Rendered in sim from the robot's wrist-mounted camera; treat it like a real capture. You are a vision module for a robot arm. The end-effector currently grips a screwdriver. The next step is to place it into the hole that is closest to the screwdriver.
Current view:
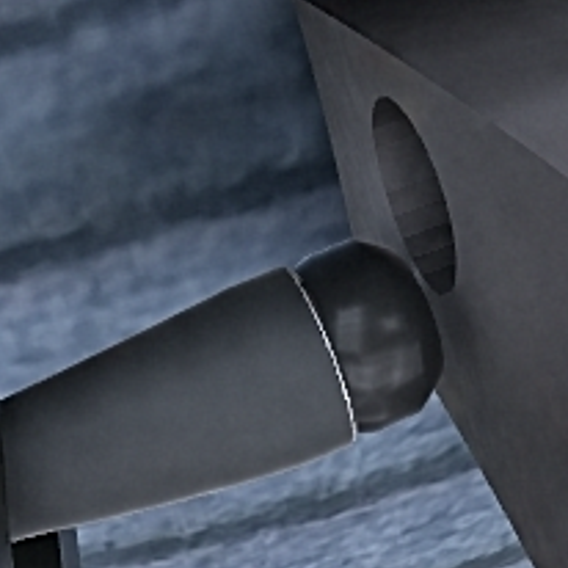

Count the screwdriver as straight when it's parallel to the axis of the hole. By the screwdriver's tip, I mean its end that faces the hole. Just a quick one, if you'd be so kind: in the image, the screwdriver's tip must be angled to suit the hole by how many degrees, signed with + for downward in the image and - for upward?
+4.2°
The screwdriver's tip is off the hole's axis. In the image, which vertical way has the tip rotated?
Up
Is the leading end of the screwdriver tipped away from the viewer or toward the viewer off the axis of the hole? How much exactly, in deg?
2.5° away
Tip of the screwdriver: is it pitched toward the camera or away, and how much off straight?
Away, 2.5°
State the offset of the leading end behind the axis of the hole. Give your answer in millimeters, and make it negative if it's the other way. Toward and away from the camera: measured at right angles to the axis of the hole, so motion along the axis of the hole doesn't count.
-1
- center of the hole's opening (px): (412, 196)
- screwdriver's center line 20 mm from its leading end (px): (258, 379)
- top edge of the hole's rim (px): (376, 99)
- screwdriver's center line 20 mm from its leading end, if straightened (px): (254, 366)
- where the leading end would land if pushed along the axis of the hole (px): (448, 298)
